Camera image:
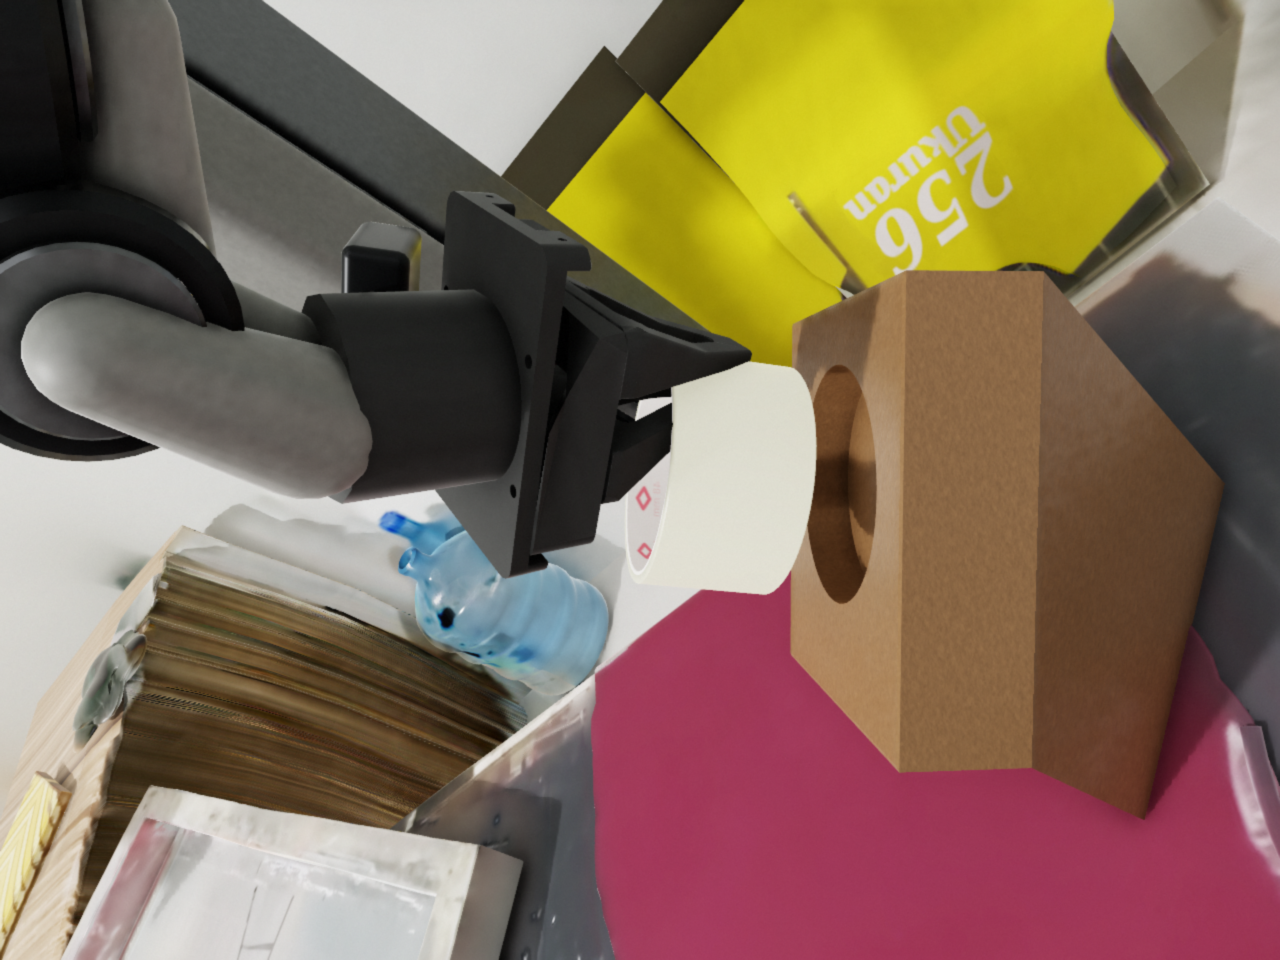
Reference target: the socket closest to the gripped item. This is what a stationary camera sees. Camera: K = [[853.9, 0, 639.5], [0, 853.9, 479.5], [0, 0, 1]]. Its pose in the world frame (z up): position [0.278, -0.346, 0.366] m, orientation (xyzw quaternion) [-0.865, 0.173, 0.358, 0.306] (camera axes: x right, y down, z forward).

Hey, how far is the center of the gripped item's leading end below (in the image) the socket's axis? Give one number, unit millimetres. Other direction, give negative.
-1.6
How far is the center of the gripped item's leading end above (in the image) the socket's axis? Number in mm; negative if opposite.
1.6
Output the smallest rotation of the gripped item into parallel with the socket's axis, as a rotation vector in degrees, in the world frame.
[1, -9, 1]
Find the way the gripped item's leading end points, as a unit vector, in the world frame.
[0.52, -0.04, -0.85]
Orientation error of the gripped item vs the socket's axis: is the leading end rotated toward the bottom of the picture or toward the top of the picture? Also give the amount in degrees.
down, 7°
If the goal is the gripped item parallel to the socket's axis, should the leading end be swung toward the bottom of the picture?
no
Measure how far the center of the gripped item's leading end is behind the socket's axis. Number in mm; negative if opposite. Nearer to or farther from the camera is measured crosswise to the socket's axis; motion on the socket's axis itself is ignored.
-1.3
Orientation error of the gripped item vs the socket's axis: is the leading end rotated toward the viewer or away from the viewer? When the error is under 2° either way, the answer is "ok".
away
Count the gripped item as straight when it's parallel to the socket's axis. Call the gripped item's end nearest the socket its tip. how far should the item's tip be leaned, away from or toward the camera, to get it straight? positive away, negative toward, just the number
-6°
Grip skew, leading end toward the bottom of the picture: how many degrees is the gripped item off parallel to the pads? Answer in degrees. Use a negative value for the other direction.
0
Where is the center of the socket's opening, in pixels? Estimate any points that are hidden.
(835, 484)
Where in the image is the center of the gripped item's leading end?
(772, 480)
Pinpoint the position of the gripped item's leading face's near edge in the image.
(815, 481)
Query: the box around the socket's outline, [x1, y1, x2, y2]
[804, 365, 876, 603]
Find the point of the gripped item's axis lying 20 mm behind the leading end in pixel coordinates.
(720, 474)
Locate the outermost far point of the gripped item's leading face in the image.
(739, 479)
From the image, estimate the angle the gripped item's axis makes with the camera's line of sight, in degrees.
71°
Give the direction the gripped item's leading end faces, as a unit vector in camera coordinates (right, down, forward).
[0.98, 0.11, 0.18]
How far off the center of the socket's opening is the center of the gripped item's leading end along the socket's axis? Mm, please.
24.6 mm
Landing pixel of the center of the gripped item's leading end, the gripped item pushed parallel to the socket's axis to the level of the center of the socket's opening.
(836, 479)
